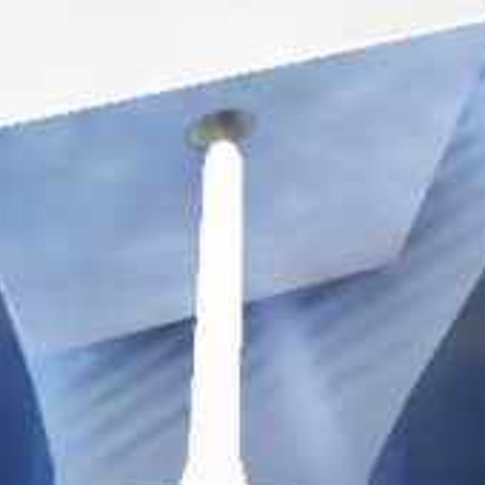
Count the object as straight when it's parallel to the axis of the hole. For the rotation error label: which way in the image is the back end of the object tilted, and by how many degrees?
Left, 17°

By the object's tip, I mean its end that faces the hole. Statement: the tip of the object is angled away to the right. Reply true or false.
true

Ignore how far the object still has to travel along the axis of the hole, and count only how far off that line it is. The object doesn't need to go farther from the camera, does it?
No, it doesn't.

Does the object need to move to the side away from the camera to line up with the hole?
No

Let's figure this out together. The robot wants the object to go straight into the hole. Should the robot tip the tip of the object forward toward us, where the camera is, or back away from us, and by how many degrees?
Forward toward us, 4 degrees.

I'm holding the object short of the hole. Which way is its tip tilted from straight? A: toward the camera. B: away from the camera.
B
